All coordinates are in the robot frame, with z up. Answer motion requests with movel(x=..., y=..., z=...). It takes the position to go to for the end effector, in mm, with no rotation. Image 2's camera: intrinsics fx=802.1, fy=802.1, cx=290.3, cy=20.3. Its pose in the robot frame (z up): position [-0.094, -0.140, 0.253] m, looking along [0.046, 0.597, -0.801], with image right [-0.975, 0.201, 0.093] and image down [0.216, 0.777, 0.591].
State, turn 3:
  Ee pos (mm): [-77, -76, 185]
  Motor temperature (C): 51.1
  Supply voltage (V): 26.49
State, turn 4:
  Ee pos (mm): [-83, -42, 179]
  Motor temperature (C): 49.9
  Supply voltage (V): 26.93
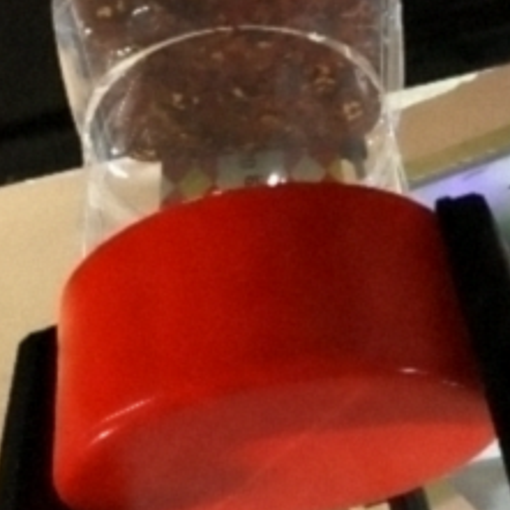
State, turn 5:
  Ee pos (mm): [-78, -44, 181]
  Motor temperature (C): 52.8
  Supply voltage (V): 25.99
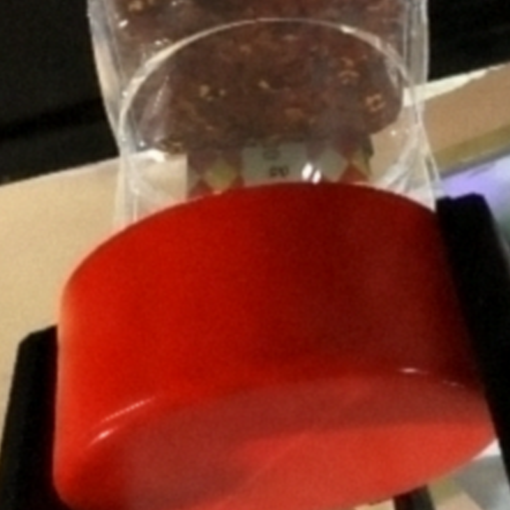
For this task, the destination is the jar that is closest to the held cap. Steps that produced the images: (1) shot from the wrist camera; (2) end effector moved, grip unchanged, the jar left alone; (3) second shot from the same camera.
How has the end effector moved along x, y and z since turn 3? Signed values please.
[-1, 32, -4]
